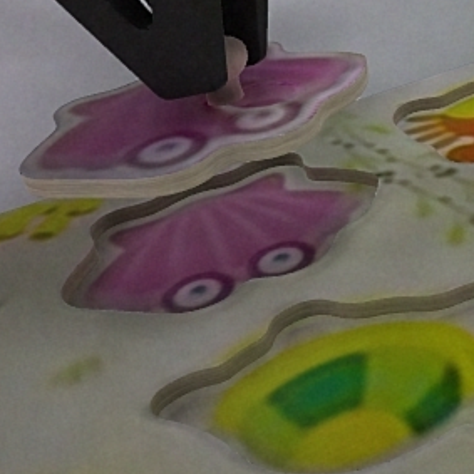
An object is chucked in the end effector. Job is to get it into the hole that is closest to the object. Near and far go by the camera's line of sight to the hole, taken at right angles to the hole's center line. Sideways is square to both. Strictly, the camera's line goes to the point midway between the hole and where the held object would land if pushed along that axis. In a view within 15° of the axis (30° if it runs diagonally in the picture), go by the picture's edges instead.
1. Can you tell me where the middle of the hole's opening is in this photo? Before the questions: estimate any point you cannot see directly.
(228, 227)

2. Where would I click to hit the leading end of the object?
(208, 120)

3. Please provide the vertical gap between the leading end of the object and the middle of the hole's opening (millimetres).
27.1 mm

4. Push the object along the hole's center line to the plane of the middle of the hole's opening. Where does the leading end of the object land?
(242, 237)

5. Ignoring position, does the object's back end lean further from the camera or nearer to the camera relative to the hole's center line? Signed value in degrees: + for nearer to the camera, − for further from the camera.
0

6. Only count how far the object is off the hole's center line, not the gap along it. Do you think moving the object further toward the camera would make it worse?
Yes

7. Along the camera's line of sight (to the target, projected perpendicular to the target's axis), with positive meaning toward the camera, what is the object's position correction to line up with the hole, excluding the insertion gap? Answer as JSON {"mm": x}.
{"mm": -5.9}
